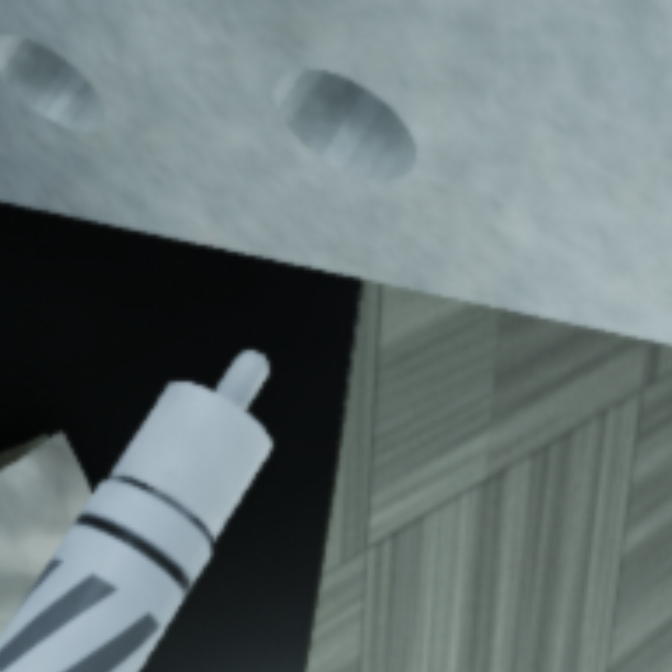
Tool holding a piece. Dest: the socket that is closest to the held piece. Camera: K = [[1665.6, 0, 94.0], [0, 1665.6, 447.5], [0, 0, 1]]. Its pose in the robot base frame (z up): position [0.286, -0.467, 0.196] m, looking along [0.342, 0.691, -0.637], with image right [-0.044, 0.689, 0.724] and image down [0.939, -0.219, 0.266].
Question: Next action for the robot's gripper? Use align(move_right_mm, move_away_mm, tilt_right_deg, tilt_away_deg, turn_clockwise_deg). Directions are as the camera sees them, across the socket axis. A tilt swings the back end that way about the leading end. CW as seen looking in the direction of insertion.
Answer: align(-5.2, 2.5, 0, 0, 0)
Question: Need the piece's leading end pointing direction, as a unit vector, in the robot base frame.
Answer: [-0.68, 0.73, -0.01]
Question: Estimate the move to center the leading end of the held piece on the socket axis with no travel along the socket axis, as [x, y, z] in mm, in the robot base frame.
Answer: [-1.0, -0.9, -5.6]
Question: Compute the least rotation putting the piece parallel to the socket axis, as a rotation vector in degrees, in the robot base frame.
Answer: [0, 0, 0]
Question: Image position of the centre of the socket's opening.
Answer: [344, 126]
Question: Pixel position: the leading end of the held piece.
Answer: [259, 354]
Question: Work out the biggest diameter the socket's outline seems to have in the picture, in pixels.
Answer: 160 px
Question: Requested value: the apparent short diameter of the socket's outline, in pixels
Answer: 81 px
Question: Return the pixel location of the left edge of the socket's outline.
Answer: [276, 82]
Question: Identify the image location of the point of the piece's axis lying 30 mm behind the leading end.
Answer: [87, 625]
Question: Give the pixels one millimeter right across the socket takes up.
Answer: 10.2
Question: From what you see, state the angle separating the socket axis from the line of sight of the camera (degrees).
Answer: 60°
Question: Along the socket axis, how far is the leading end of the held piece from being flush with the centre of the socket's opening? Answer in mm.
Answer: 26.0 mm
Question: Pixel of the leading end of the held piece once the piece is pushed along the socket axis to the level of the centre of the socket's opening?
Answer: [396, 143]
